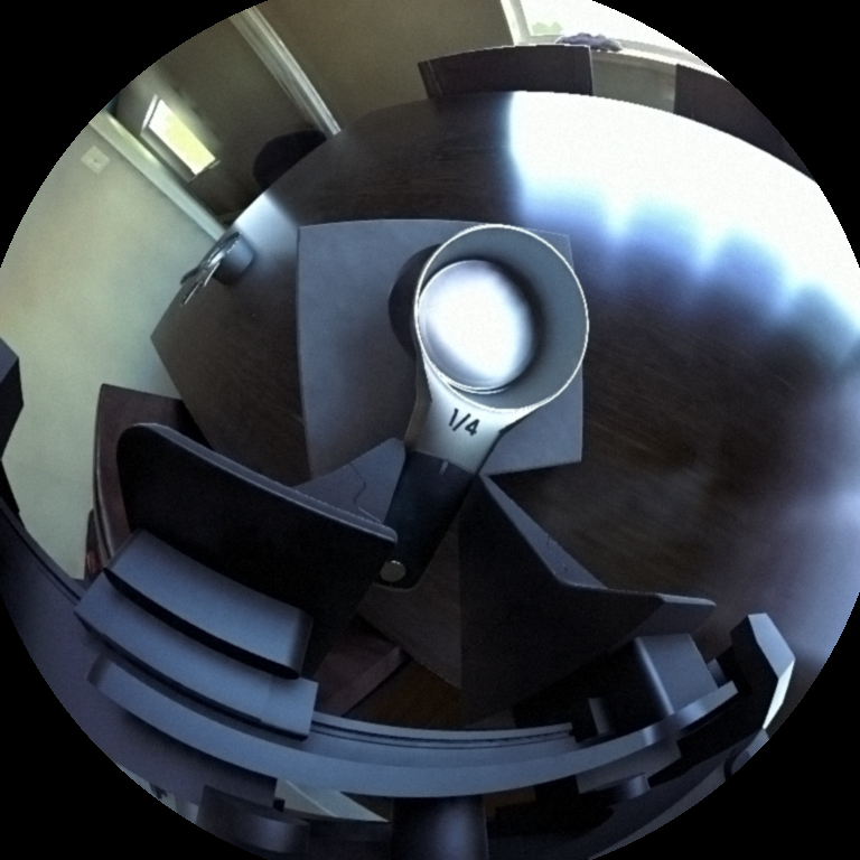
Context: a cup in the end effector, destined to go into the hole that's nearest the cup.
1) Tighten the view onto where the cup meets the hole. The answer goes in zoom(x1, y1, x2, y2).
zoom(320, 210, 620, 510)
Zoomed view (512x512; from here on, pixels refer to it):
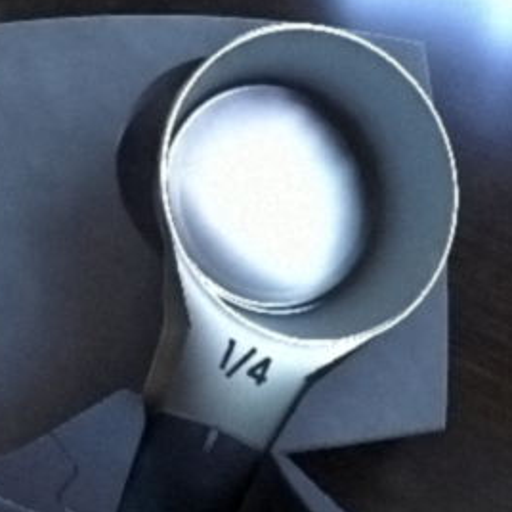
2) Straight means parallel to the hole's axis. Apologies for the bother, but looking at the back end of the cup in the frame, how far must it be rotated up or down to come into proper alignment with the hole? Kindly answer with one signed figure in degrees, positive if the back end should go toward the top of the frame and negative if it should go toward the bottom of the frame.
+4°
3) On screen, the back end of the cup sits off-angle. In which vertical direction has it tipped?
Down
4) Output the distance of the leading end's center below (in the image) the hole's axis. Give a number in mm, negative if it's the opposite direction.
8.4
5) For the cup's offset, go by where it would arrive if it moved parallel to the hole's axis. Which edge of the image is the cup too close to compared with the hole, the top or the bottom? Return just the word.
bottom
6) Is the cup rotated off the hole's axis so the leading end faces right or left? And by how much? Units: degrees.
2 deg left
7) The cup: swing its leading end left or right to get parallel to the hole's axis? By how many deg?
2 deg right
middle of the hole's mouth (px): (239, 165)
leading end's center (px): (276, 194)
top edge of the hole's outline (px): (237, 55)
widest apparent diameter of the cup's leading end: 241 px
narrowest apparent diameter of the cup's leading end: 224 px
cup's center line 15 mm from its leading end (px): (303, 187)
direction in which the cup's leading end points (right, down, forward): [-0.20, -0.22, 0.95]
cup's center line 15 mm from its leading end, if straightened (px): (301, 181)
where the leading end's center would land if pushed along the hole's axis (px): (262, 201)
